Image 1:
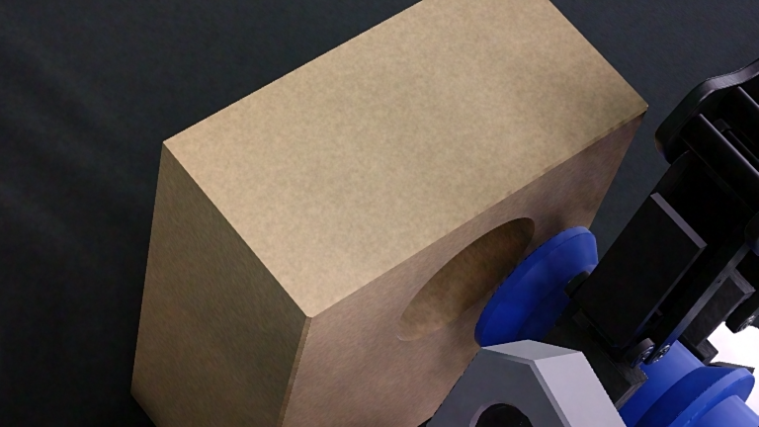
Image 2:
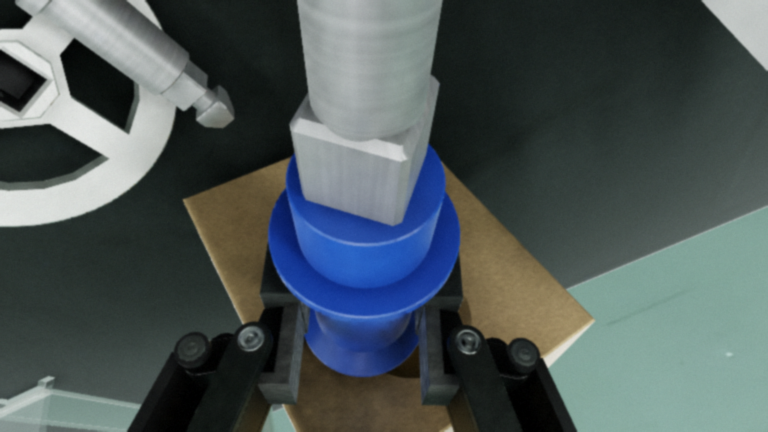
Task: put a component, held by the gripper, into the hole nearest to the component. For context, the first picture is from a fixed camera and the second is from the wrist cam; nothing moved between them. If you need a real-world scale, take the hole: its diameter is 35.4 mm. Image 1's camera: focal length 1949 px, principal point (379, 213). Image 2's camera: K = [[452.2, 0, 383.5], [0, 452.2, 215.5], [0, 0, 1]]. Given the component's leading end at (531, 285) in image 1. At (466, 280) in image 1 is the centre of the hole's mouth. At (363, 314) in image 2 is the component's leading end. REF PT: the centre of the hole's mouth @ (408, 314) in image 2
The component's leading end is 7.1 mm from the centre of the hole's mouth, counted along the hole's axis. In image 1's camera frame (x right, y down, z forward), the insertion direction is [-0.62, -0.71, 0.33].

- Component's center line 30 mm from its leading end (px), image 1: (637, 387)
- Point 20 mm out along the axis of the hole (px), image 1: (531, 354)
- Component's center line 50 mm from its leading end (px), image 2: (365, 210)
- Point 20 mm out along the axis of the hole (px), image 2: (416, 279)
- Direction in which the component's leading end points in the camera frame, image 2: [-0.05, 0.53, 0.85]
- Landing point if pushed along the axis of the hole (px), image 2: (363, 325)
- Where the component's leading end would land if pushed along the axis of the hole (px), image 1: (508, 260)
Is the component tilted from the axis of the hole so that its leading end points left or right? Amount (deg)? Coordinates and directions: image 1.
Left, 5°
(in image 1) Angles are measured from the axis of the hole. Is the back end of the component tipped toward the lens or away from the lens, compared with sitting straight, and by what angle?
Toward the lens, 2°
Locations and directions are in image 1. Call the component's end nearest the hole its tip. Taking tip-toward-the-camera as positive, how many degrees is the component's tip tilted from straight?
-2 degrees
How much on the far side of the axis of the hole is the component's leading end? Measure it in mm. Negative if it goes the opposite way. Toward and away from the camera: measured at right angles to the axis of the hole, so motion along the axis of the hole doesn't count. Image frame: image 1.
9.5
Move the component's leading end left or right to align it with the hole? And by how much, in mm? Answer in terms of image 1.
Left, 9.0 mm
